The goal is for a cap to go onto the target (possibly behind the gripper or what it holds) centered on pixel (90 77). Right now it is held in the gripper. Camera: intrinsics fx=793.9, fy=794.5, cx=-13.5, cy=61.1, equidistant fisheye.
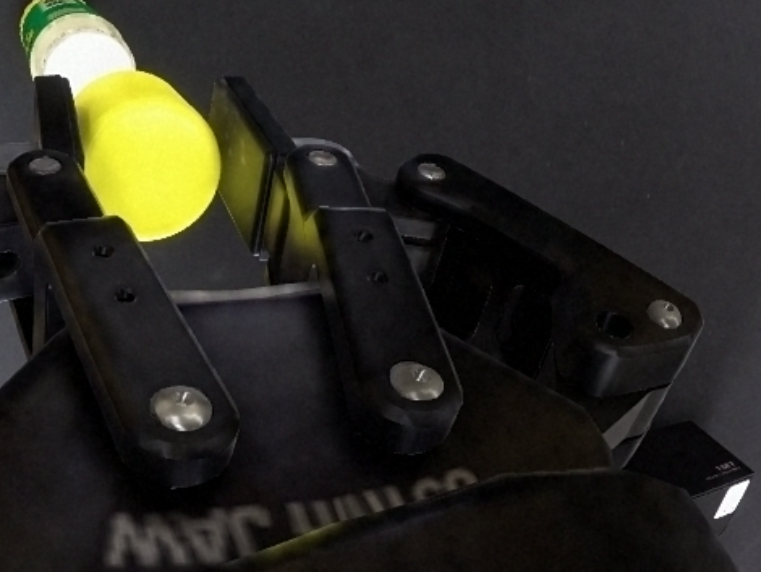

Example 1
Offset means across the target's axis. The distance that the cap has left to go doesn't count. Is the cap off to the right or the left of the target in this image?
The right

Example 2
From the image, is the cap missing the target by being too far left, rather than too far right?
No

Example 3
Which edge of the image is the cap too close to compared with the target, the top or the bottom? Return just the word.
bottom

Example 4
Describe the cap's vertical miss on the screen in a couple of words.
Too far down

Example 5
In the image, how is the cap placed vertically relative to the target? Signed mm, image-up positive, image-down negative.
-8.1 mm
